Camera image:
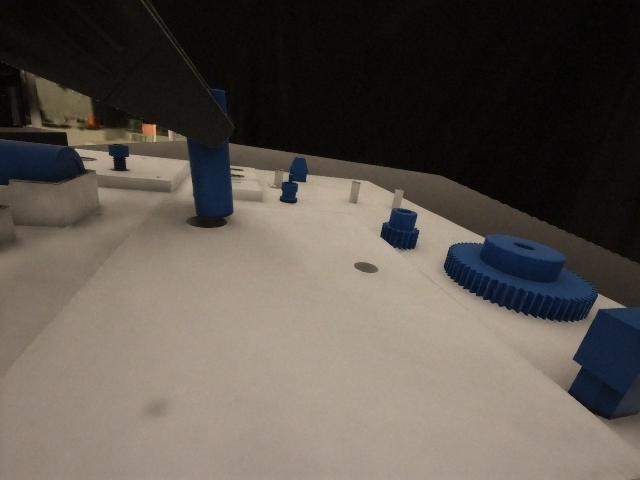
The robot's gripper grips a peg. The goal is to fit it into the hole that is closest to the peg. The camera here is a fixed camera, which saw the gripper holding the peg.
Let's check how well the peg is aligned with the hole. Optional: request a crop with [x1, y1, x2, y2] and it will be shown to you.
[130, 130, 260, 260]
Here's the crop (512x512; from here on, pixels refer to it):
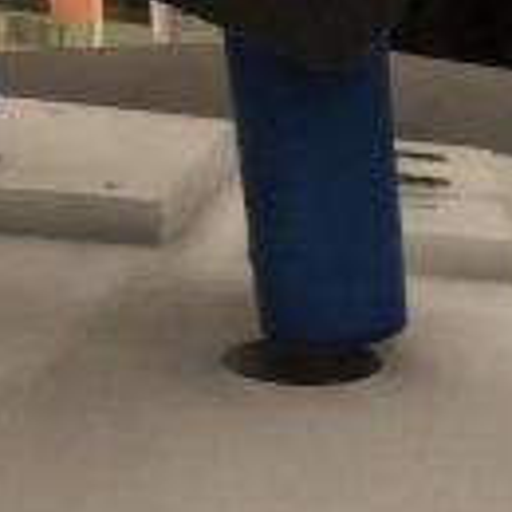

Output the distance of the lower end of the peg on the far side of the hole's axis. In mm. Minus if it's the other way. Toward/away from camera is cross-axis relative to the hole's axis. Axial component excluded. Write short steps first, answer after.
Leading end at (335, 328), hole at (303, 359)
Gap along the axis ≈ 3.7 mm
Pushed straight in, it lands at (335, 359)
Its miss has a component of 1.3 px to the far side
Scale that way ≈ 2.77 px/mm
Offset = 1.3 / 2.77 = 0.5 mm
Final answer: 0.5

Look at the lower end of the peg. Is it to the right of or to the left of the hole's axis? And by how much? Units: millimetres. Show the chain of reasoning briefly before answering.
Leading end at (335, 328), hole at (303, 359)
Gap along the axis ≈ 3.7 mm
Pushed straight in, it lands at (335, 359)
Its miss has a component of 31.9 px right
Scale that way ≈ 9.42 px/mm
Offset = 31.9 / 9.42 = 3.4 mm
Final answer: right, 3.4 mm

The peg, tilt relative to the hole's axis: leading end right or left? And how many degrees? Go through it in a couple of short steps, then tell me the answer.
Leading end at (335, 328)
20 mm back along its center line: (318, 148)
If it were straight, that would be at (339, 148)
The difference has a component of 22.0 px left
At about 10.01 px/mm, that's 22.0 / 10.01 = 2.2 mm
Its back end leans asin(2.2 / 20) = 6° that way, so its leading end points right
Final answer: right, 6°

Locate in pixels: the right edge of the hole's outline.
(382, 362)

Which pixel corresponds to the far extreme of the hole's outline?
(304, 336)

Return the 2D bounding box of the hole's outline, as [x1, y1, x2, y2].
[220, 336, 382, 384]

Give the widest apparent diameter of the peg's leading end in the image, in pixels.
148 px

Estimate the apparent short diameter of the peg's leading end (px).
44 px
